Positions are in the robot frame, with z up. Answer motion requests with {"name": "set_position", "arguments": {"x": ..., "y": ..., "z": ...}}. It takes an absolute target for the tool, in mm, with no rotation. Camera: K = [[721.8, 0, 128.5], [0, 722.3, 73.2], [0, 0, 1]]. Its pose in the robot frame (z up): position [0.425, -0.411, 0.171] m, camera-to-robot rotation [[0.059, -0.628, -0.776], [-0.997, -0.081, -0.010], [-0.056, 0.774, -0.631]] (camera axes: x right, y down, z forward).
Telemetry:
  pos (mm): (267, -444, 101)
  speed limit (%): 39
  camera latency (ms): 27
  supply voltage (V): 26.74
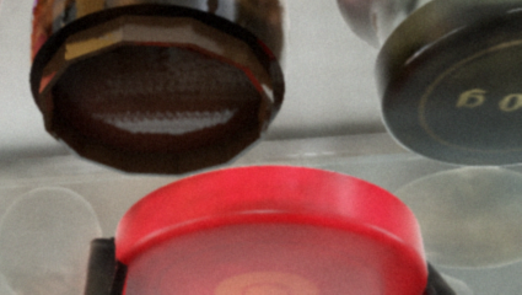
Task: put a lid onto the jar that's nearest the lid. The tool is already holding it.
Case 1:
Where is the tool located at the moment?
(267, -444, 101)
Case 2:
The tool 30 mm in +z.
{"name": "set_position", "arguments": {"x": 267, "y": -444, "z": 131}}
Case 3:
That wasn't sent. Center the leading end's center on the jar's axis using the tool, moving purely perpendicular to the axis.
{"name": "set_position", "arguments": {"x": 266, "y": -419, "z": 101}}
